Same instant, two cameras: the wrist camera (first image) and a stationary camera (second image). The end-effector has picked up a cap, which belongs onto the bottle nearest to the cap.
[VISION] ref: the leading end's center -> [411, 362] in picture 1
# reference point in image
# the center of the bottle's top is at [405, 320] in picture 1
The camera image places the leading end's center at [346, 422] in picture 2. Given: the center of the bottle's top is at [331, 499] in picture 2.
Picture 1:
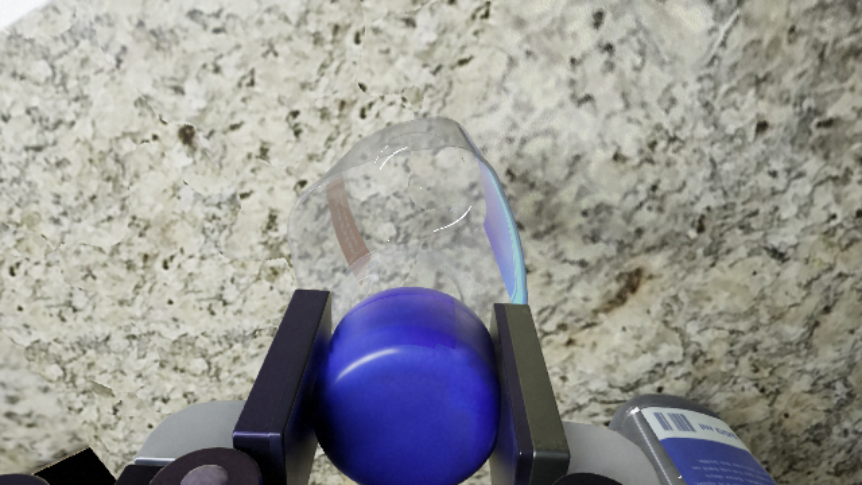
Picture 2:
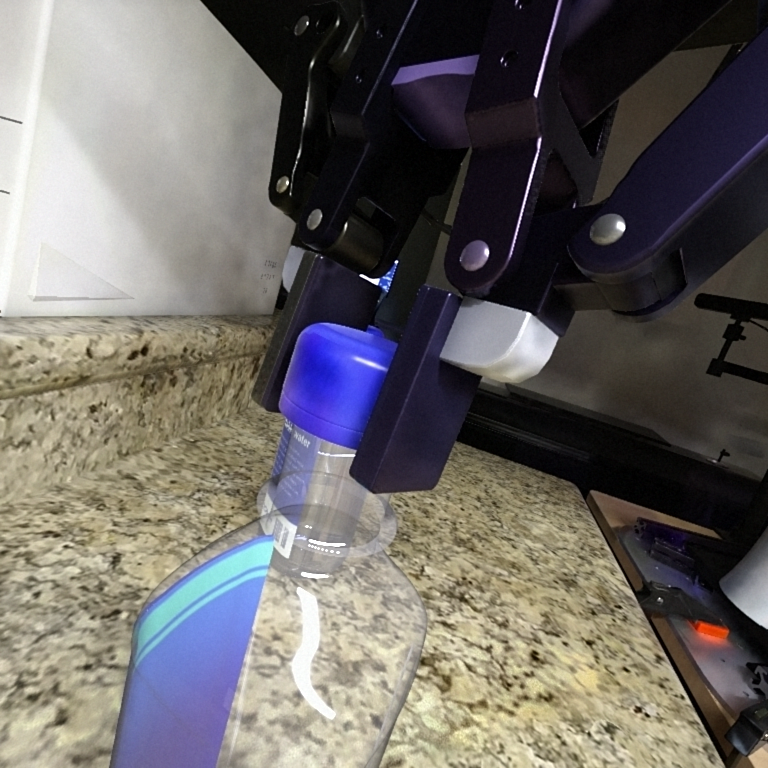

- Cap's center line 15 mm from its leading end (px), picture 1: [408, 412]
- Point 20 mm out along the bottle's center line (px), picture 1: [401, 367]
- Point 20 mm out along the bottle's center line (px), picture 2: [354, 419]
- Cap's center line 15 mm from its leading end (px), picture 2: [367, 359]
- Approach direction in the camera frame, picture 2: [-0.28, 0.94, 0.22]
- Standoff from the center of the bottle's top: 18.3 mm
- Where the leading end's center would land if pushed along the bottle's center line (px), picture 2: [325, 495]
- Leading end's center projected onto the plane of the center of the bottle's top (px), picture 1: [414, 320]
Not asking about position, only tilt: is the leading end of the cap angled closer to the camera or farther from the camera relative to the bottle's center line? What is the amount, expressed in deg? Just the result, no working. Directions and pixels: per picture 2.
Closer, 1.2°
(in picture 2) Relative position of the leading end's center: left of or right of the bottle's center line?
Left
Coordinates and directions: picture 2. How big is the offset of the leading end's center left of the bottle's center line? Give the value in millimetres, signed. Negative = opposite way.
+1.5
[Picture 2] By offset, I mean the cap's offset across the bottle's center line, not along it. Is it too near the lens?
No
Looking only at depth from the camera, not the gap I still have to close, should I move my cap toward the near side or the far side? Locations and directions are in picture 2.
Toward the near side.
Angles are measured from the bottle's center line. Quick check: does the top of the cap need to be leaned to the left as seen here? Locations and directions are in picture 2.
Yes.
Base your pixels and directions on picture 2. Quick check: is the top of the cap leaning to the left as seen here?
No.
